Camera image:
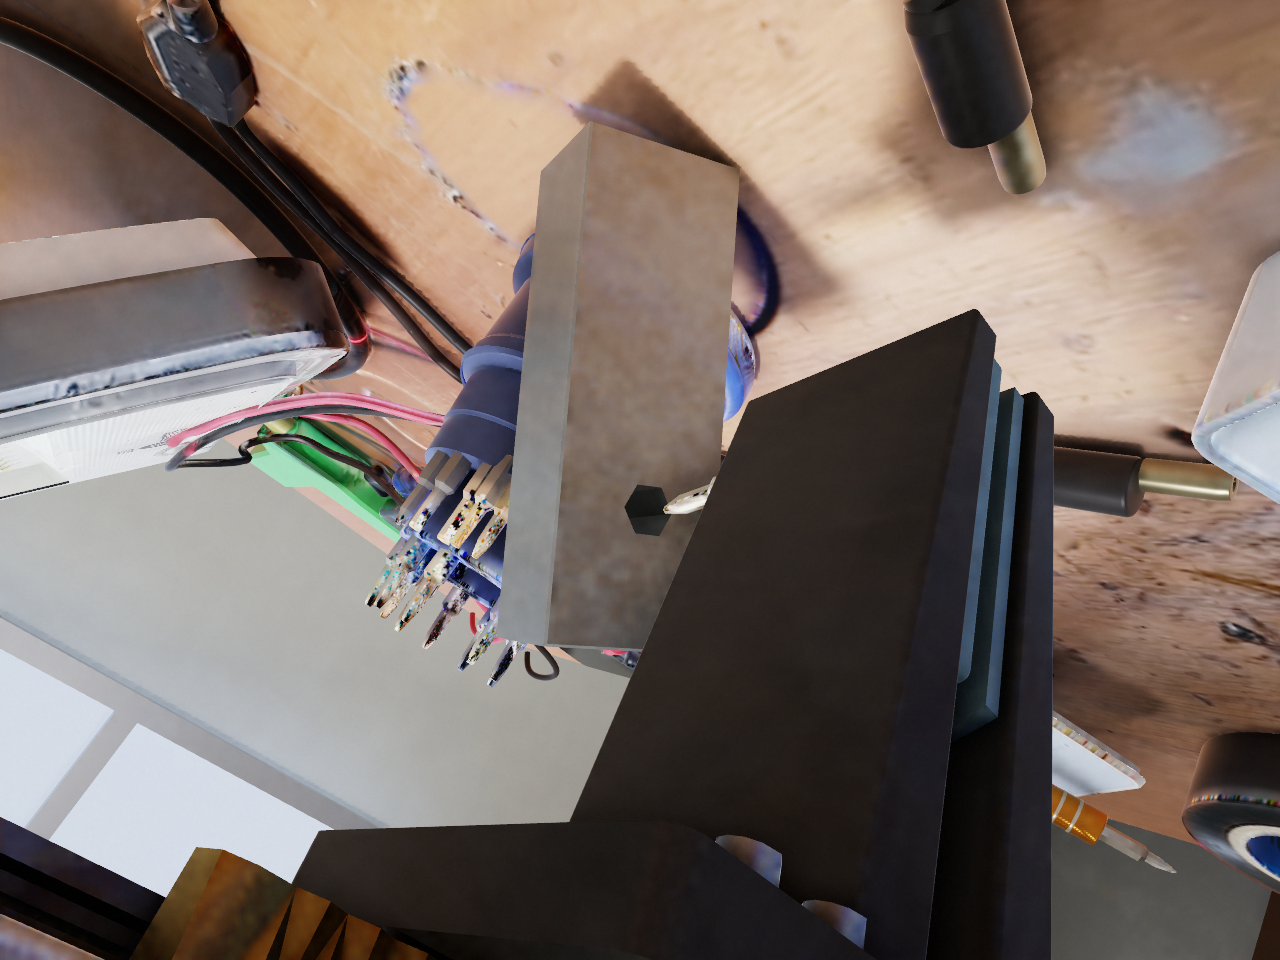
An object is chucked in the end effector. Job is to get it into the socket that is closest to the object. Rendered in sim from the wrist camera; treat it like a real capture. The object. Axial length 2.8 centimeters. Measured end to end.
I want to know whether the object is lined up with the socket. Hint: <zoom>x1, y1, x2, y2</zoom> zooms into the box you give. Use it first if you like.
<zoom>610, 440, 730, 560</zoom>
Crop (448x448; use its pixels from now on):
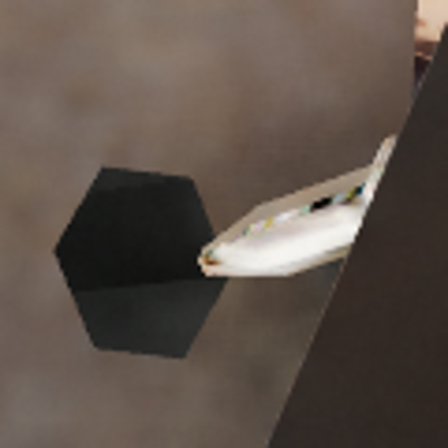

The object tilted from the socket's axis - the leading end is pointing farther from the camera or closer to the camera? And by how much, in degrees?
closer, 19.5 degrees

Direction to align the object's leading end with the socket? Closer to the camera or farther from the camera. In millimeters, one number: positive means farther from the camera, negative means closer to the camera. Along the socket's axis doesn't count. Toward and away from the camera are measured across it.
-1.0

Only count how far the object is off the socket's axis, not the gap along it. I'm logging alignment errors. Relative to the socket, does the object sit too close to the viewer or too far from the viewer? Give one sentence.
It sits too far from the viewer.

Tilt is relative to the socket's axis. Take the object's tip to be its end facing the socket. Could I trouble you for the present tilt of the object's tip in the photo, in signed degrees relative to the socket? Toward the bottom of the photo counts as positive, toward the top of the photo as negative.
+10.0°

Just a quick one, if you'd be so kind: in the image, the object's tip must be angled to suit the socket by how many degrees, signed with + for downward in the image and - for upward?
-10.0°
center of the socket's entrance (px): (143, 263)
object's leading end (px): (205, 263)
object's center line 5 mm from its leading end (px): (304, 228)
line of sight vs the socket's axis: 27.8 degrees
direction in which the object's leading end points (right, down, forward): [-0.69, 0.28, 0.66]
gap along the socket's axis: 3.0 mm
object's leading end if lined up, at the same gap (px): (180, 258)
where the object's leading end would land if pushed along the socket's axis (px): (167, 268)
